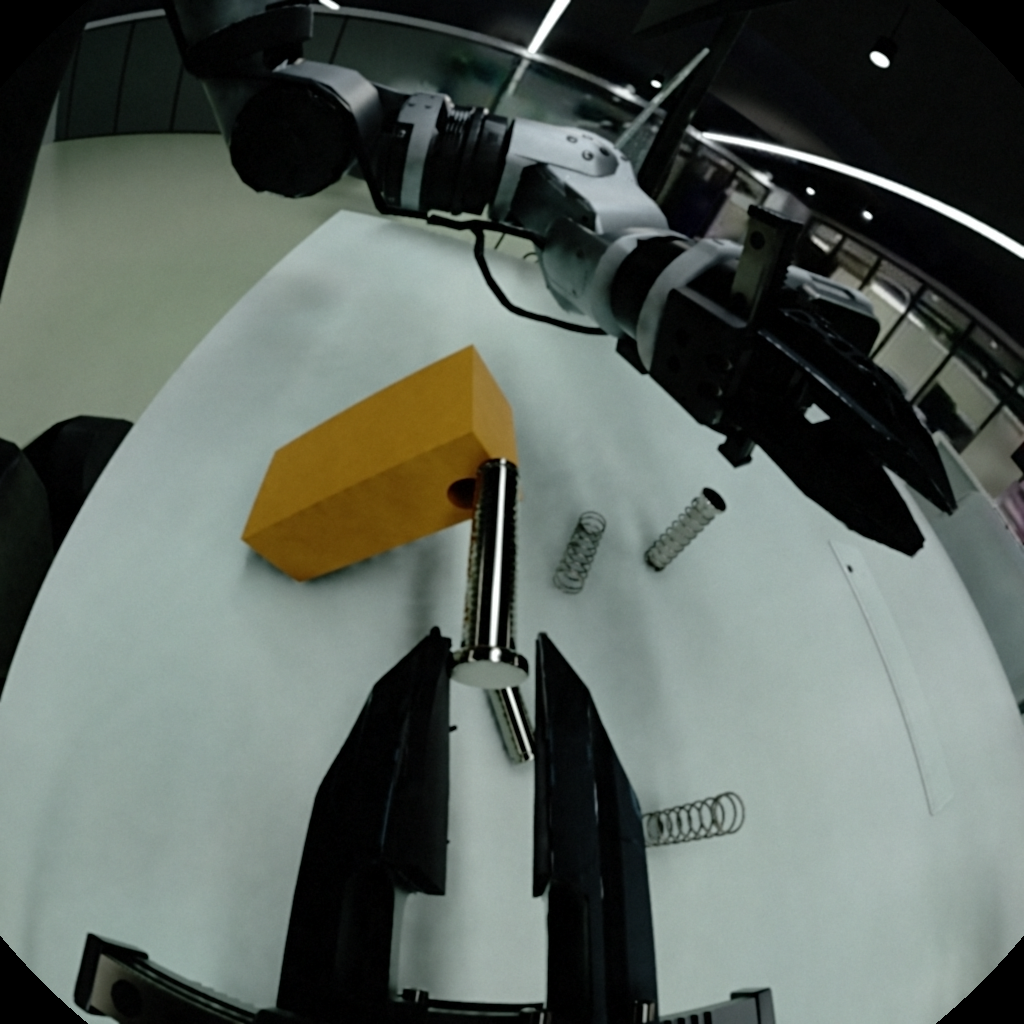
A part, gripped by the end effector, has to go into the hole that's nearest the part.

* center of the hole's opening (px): (469, 494)
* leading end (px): (498, 472)
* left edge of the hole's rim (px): (446, 495)
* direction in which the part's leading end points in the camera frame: [0.02, -0.76, 0.65]
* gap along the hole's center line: 6 mm
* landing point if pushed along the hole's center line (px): (497, 458)
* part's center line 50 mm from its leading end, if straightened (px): (509, 639)
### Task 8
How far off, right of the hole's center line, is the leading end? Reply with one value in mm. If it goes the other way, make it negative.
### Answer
9
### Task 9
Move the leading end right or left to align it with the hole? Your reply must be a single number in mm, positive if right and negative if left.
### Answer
-9
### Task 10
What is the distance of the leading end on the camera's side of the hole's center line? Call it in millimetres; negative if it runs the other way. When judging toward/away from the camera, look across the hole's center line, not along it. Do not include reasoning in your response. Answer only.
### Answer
15
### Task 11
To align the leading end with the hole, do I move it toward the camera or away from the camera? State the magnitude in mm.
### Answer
away, 15 mm
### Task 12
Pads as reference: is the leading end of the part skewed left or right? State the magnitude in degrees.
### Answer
right, 0.5°
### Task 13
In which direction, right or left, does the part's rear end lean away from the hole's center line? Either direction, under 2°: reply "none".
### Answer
left
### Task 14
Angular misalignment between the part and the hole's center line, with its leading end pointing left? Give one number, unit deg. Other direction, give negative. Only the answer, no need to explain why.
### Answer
-4.9
